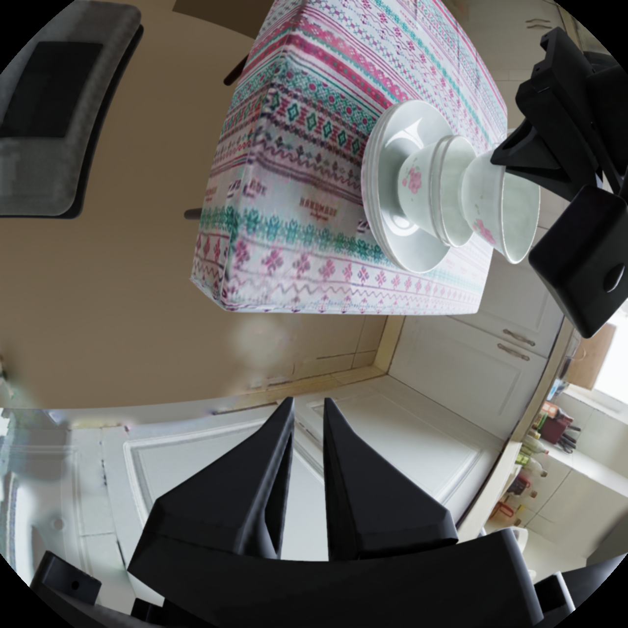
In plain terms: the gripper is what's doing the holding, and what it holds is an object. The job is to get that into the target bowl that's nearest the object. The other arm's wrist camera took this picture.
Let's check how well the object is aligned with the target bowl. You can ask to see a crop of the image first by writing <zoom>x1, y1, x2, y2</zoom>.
<zoom>360, 60, 580, 280</zoom>
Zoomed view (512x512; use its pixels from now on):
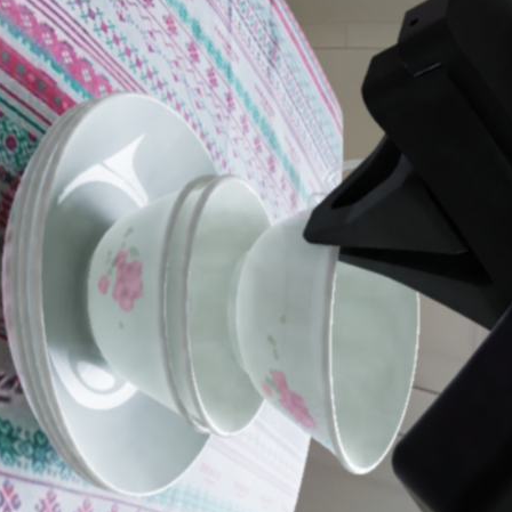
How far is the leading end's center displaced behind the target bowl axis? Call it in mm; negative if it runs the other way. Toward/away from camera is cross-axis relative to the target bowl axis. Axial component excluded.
8
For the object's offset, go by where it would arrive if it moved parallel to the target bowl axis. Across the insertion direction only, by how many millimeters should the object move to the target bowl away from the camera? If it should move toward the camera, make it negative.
-8 mm
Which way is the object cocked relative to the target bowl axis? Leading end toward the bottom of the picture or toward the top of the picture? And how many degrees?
0°
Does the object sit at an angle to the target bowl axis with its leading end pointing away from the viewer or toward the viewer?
Away
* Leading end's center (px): [260, 312]
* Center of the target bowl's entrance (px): [243, 308]
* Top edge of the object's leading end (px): [261, 248]
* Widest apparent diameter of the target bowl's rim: 248 px
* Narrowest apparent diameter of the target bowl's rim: 94 px
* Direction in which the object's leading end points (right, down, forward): [-0.48, -0.36, 0.80]
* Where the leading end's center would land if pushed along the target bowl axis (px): [249, 311]
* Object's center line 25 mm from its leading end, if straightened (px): [317, 320]
